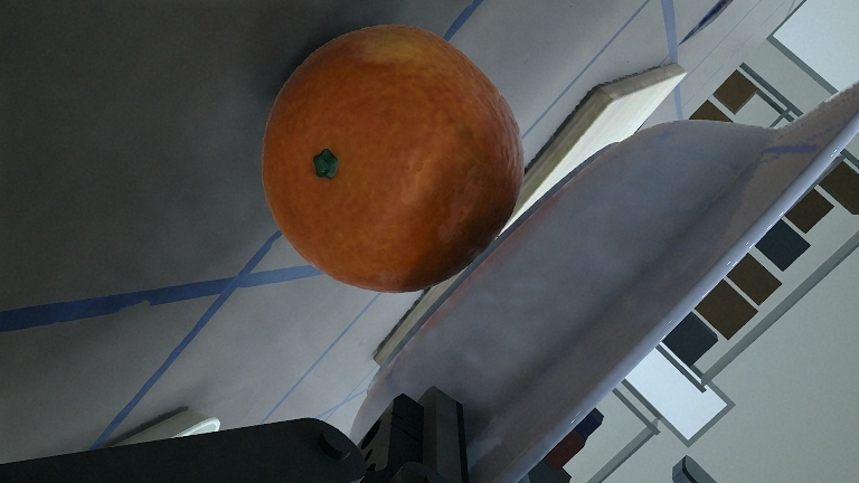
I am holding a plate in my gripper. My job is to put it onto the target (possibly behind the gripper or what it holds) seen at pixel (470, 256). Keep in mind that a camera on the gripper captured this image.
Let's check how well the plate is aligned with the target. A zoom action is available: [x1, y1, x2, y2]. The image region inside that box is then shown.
[280, 83, 680, 483]
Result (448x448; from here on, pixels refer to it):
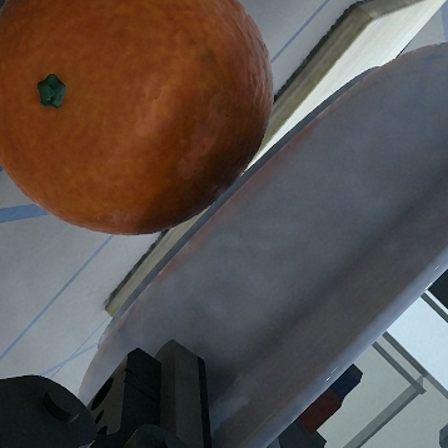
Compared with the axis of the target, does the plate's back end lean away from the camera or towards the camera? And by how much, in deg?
0°
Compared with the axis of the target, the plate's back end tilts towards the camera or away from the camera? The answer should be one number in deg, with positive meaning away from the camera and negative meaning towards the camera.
0
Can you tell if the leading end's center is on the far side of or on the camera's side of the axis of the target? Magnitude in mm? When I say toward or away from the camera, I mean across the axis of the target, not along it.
Unclear from this view: somewhere between 7.0 mm to the camera's side and 4.0 mm to the far side. A closer look or another angle would help.
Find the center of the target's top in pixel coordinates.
[213, 194]
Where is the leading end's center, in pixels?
[240, 211]
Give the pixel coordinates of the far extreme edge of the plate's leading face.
[252, 224]
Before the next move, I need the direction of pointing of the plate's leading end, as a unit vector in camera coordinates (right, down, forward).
[-0.69, -0.70, 0.18]
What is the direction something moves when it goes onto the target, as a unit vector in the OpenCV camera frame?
[-0.69, -0.70, 0.19]
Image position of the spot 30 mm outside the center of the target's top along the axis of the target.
[295, 275]
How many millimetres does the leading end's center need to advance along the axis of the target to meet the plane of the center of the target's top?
8.1 mm
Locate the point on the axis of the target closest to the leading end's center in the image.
[235, 215]
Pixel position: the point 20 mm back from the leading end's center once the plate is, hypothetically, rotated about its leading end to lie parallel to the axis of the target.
[295, 265]
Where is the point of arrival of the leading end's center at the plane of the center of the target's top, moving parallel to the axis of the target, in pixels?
[219, 190]
